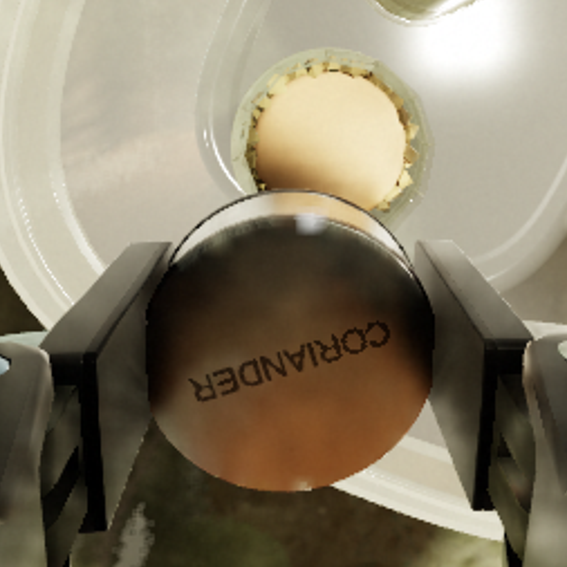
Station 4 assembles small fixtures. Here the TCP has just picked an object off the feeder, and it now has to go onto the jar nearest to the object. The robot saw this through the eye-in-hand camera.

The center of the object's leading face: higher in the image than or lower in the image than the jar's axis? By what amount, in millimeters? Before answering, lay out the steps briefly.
Leading end at (290, 316), jar at (334, 153)
Gap along the axis ≈ 9.9 mm
Pushed straight on, it lands at (291, 295)
Its miss has a component of 142.2 px down in the image
Scale that way ≈ 5.29 px/mm
Offset = 142.2 / 5.29 = 26.9 mm
Answer: lower, 26.9 mm

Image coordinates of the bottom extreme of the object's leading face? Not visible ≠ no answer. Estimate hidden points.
(291, 436)

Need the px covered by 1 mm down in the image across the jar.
5.4

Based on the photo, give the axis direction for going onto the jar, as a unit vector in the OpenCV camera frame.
[-0.07, -0.10, 0.99]

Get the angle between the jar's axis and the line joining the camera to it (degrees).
7°

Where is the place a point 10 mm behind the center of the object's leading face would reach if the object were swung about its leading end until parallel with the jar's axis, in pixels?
(290, 341)

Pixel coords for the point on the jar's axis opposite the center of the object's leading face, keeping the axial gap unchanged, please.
(338, 158)
